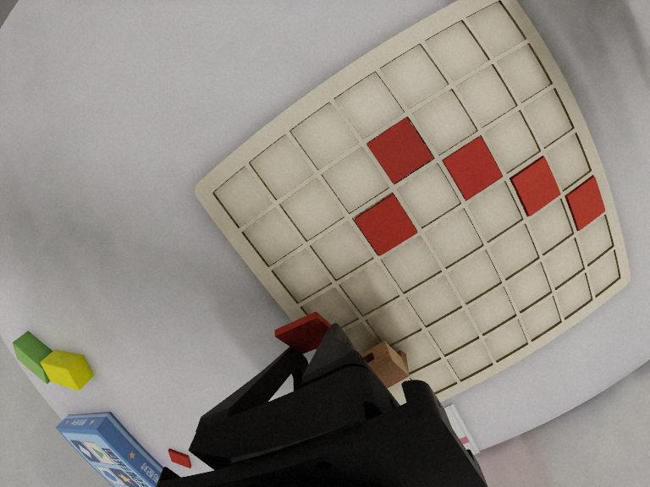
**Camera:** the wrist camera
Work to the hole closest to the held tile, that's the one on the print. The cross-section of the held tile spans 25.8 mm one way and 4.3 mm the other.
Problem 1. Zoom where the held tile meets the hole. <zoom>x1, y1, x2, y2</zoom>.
<zoom>230, 270, 370, 410</zoom>
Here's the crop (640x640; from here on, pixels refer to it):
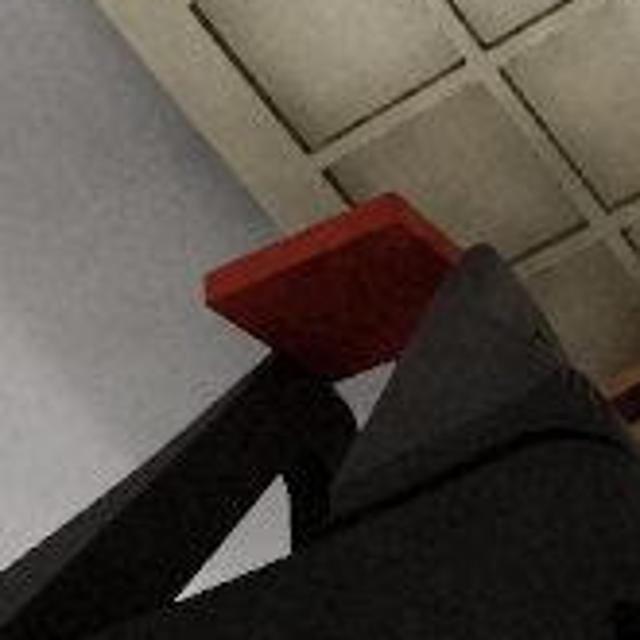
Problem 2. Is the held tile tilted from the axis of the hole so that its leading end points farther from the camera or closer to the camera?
farther
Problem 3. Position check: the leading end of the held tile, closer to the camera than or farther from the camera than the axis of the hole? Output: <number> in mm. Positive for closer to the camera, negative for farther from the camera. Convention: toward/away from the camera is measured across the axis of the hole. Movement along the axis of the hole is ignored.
-5
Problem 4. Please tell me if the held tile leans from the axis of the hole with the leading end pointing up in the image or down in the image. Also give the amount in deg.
1° up
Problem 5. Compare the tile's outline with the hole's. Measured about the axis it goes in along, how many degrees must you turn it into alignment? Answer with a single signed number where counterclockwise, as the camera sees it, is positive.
+7 degrees
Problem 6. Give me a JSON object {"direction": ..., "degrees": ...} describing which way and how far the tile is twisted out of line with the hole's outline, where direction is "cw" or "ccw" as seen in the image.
{"direction": "cw", "degrees": 7}
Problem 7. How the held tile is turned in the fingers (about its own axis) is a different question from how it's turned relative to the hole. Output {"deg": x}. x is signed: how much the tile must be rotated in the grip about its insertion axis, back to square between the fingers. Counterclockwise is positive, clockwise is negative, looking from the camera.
{"deg": 6}
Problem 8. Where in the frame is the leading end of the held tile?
(415, 337)
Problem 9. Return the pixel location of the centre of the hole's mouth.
(570, 440)
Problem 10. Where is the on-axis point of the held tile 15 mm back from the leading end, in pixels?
(348, 288)
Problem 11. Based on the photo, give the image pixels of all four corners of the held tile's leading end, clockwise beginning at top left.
(325, 358), (504, 283), (511, 313), (328, 387)
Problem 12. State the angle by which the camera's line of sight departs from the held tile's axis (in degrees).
39
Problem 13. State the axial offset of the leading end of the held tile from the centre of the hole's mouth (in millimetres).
28
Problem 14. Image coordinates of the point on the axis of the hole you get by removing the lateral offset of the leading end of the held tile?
(447, 344)
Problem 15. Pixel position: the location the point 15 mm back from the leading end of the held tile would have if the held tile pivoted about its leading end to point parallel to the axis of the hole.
(339, 276)
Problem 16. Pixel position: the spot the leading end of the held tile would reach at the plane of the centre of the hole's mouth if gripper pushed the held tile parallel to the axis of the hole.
(538, 432)
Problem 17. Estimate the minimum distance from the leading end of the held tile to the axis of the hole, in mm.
6
